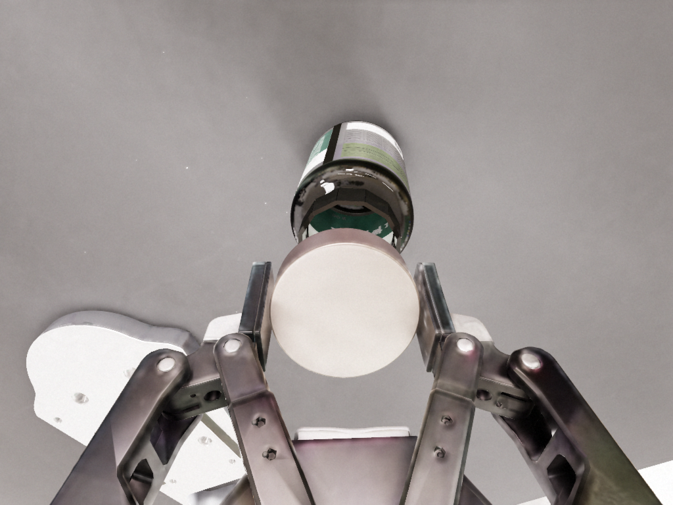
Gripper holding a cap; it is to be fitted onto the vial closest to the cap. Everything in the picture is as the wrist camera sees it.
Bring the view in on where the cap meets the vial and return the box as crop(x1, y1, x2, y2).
crop(250, 100, 480, 330)
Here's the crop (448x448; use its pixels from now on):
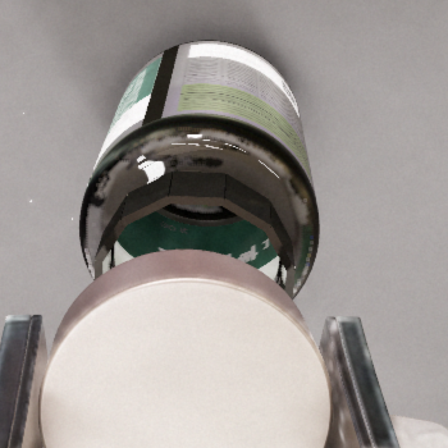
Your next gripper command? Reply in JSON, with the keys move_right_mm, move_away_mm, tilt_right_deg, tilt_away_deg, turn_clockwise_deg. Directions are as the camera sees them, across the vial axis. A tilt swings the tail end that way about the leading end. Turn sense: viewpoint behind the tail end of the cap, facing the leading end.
{"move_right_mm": 0.5, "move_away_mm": -2.0, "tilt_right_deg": -4, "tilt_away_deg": 10, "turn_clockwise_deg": 0}
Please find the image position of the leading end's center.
(182, 375)
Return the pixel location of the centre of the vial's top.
(193, 288)
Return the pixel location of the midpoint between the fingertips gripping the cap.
(181, 338)
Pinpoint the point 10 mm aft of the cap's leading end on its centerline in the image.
(184, 398)
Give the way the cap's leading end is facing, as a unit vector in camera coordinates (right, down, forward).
[-0.02, -0.35, 0.94]
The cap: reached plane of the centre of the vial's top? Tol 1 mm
no
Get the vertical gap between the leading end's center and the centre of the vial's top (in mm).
33
